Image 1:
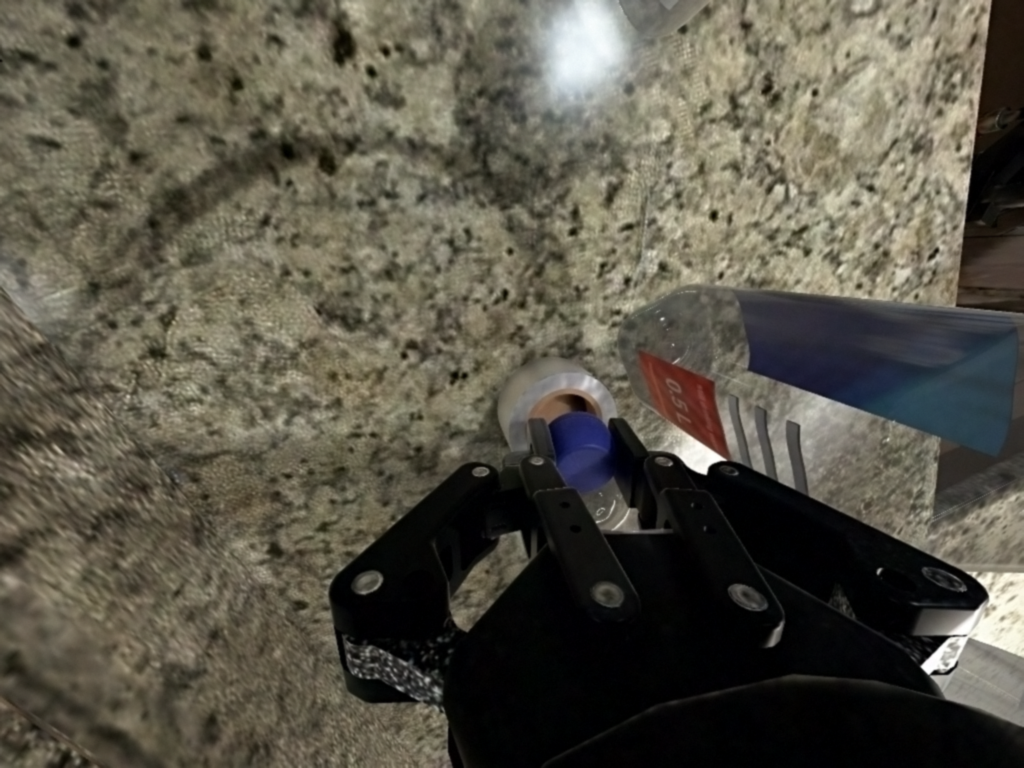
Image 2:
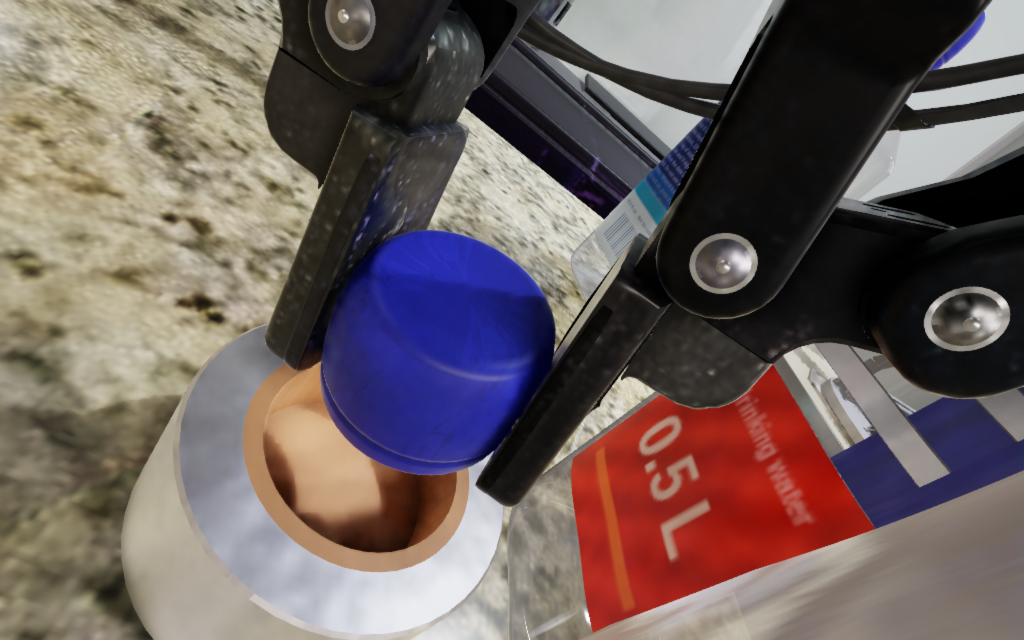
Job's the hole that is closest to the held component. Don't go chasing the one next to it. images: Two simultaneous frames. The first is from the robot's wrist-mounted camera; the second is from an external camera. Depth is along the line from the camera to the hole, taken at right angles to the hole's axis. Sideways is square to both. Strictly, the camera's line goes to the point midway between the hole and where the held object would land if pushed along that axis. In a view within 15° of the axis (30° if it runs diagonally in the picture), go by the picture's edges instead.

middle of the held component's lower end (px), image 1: (574, 437)
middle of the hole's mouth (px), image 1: (564, 427)
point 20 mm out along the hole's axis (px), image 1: (579, 445)
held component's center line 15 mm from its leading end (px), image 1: (580, 459)
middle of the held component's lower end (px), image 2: (418, 390)
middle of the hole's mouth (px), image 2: (370, 447)
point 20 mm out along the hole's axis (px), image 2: (434, 380)
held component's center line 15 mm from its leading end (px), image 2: (449, 330)
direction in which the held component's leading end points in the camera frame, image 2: [-0.41, 0.65, 0.64]
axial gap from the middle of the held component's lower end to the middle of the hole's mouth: 14.8 mm
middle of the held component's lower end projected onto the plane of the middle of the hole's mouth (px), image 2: (373, 438)
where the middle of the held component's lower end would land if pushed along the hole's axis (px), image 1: (563, 423)
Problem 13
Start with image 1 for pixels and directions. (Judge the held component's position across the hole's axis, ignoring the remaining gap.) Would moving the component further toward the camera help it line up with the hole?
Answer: No
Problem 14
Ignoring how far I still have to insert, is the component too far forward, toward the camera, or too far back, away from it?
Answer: It's too far forward.
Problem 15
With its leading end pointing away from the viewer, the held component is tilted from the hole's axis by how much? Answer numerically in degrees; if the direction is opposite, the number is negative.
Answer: -3
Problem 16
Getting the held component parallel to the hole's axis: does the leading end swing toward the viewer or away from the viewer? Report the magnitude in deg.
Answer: 3° away
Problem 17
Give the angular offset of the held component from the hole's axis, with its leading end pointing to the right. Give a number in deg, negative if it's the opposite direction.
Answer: +15
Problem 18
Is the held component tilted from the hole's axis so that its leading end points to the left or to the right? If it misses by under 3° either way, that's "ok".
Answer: right
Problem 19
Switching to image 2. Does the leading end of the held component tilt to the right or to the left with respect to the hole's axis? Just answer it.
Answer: right
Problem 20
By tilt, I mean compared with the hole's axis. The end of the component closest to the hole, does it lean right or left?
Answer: It leans right.
